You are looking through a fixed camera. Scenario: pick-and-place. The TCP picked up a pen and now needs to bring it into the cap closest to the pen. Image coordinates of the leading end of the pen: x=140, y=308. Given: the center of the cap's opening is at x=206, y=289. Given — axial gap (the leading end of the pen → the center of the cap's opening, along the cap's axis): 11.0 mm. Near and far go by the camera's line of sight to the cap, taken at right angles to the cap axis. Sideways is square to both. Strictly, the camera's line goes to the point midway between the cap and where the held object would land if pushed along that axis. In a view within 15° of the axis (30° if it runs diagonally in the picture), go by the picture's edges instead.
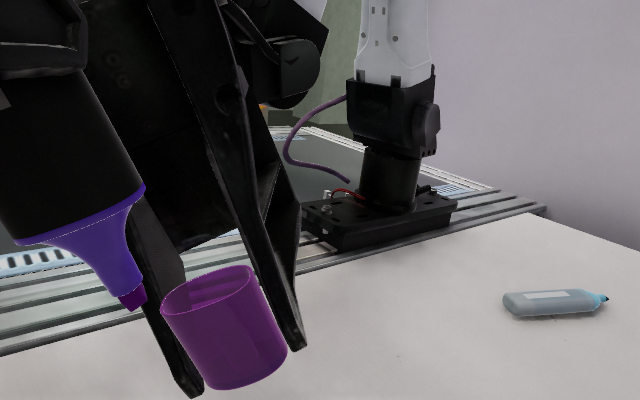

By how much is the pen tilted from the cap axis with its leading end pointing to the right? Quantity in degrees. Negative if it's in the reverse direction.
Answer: -1.0
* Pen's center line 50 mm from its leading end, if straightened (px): x=11, y=108
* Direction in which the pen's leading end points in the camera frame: [0.30, 0.85, 0.43]
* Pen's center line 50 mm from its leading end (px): x=16, y=106
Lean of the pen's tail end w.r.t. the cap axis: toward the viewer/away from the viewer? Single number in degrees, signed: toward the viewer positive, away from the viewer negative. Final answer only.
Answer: -0.3
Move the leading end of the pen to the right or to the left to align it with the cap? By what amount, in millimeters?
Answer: Right, 15.6 mm
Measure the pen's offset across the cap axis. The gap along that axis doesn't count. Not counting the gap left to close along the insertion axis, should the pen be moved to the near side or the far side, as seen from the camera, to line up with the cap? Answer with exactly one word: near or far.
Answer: far
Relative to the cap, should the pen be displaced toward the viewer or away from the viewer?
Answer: Away from the viewer
